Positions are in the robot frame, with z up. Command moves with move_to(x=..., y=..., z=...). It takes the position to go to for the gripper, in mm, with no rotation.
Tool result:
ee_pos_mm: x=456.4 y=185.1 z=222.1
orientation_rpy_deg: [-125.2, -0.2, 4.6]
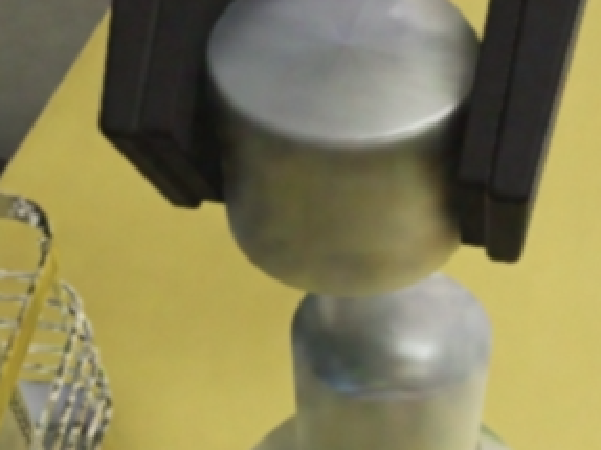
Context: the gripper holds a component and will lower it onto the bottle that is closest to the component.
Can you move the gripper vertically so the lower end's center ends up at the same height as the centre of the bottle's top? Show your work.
Now at x=456.4 y=185.1 z=222.1
Move by x=0.0 y=0.0 z=-18.0
x: 456.4 + 0.0 = 456.4
y: 185.1 + 0.0 = 185.1
z: 222.1 - 18.0 = 204.1
Final answer: move_to(x=456.4, y=185.1, z=204.1)

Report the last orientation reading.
[-125.2, -0.2, 4.6]
